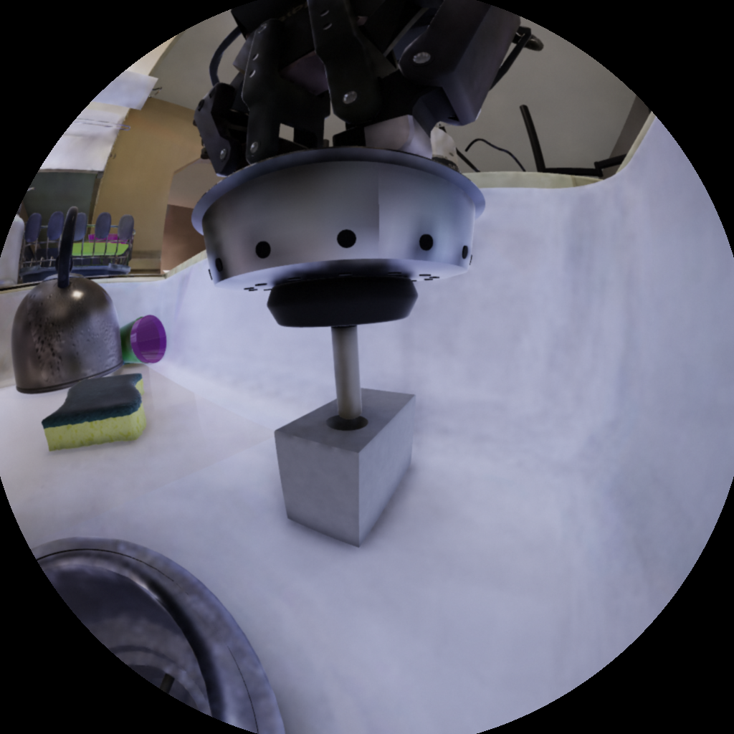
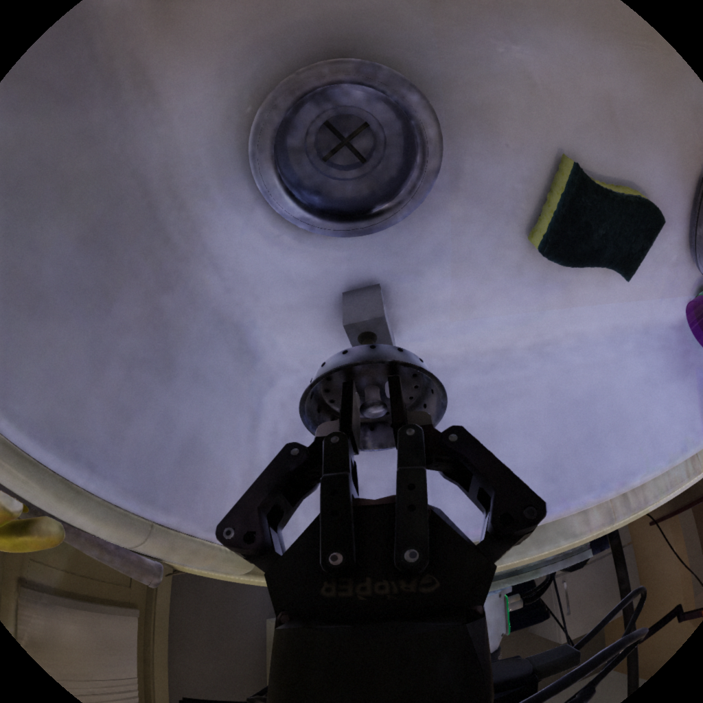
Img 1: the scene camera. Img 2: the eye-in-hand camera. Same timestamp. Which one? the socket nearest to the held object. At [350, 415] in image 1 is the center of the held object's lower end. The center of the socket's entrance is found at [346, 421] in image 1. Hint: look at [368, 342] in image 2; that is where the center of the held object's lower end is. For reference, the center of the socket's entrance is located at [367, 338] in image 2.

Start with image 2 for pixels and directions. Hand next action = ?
Swing the held object's tail end 6° away from the camera, pivoting on its leading end. Move the held object 2.1 mm toward the camera. Then push it straight in.
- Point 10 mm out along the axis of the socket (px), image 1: [346, 392]
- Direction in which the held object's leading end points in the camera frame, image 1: [0.05, 0.96, 0.27]
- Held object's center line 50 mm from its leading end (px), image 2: [372, 398]
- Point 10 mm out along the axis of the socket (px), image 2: [368, 349]
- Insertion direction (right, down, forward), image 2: [-0.03, -0.74, 0.67]
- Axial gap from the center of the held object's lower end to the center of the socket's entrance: 1.5 mm
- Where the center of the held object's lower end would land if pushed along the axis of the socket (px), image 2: [367, 340]
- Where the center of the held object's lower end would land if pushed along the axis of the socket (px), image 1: [350, 419]
